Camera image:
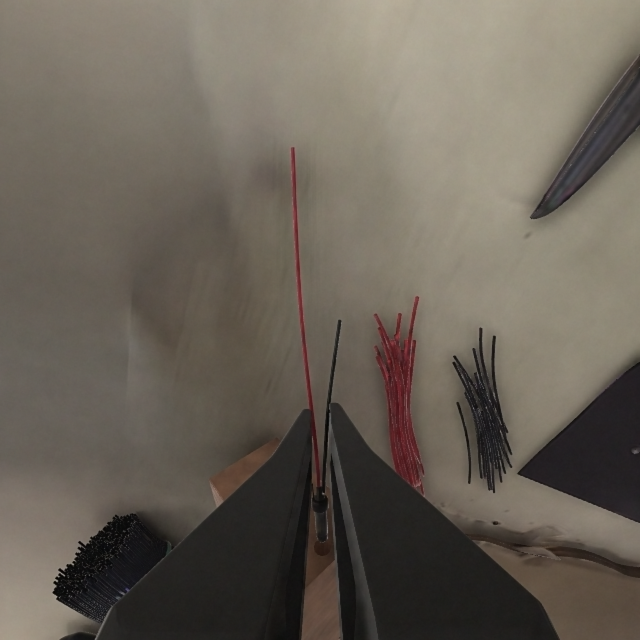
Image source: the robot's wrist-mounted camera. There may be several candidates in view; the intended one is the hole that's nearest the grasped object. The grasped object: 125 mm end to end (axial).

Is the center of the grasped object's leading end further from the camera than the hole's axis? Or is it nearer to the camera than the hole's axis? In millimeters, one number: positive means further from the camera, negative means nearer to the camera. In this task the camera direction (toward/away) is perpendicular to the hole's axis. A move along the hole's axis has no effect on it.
-9

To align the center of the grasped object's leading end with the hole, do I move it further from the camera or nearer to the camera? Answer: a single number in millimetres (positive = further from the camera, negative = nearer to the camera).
9

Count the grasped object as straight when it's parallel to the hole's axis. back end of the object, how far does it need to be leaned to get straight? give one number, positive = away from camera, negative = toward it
-19°

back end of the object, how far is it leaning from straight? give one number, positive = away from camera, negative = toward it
+19°

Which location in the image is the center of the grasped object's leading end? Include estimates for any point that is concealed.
(322, 539)

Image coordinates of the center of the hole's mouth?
(323, 546)

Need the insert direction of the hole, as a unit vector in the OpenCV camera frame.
[0.06, 0.90, 0.42]

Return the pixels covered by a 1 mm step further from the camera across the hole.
2.7

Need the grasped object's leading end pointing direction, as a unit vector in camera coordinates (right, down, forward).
[0.05, 0.99, 0.10]

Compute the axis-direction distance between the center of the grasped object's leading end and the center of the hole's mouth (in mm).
19 mm

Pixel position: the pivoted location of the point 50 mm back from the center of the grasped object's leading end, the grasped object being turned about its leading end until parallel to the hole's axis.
(312, 423)

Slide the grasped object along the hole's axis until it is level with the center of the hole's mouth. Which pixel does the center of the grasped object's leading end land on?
(325, 572)

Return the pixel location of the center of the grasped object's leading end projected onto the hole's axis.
(320, 514)

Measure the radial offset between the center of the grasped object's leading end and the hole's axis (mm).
9 mm
